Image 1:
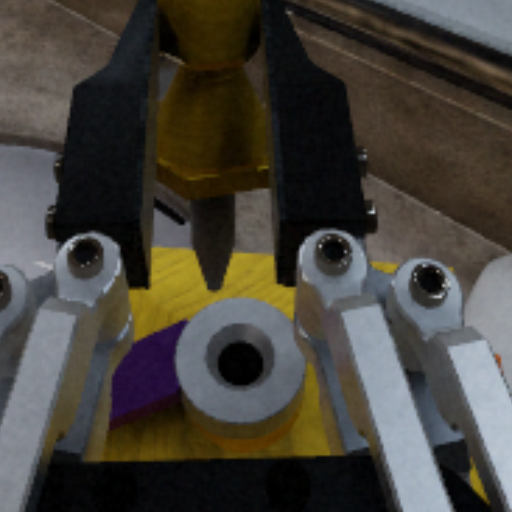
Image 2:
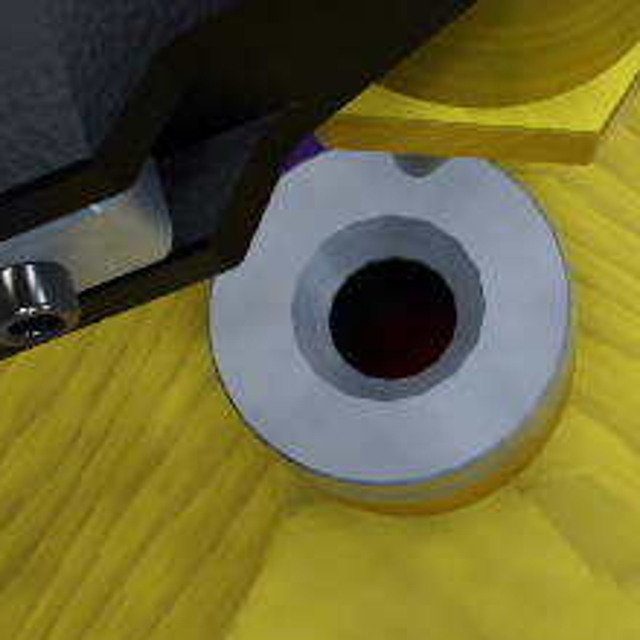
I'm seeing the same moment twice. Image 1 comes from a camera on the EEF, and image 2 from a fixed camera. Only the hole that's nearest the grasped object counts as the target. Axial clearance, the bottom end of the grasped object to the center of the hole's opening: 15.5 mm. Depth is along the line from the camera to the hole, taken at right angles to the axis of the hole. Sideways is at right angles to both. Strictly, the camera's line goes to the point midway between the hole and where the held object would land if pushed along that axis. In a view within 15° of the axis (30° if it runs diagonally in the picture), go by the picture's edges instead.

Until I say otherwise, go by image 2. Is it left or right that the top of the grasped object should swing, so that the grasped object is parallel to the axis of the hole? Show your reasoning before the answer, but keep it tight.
Bottom at [417, 155]
20 mm back along its center line: [442, 38]
If it were straight, that would be at [376, 49]
The difference has a component of 64.6 px right
At about 14.25 px/mm, that's 64.6 / 14.25 = 4.5 mm
Its top leans asin(4.5 / 20) = 13° that way, so its bottom points left
=> Left

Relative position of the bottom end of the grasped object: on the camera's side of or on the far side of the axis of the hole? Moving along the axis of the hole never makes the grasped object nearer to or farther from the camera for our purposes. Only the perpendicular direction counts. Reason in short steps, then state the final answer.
Image 2: bottom at [417, 155], hole at [388, 307]
Image 1: bottom at [214, 285], hole at [240, 355]
Let g be the gap along the axis, d the offset away from image 2's camera, and s the offset to the right in image 2
s ≈ 6.8 mm
In image 2 it looks 9.6 mm out along the axis: 0.35 g + 0.93 d - 0.04 s = 9.6
In image 1 it looks 13.8 mm out along the axis: 0.55 g - 0.09 d + 0.83 s = 13.8
Solving: g = 15.6 mm, d = 4.7 mm
=> Far side
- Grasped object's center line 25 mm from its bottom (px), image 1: [212, 187]
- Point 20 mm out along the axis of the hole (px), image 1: [238, 296]
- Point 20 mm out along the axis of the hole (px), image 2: [347, 221]
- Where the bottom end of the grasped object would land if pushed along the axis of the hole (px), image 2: [443, 226]
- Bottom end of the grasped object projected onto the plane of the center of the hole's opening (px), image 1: [216, 330]

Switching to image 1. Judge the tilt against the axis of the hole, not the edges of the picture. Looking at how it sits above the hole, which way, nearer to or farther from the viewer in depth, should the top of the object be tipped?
Toward the viewer

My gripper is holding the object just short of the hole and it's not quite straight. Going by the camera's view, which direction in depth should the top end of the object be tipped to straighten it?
Toward the camera
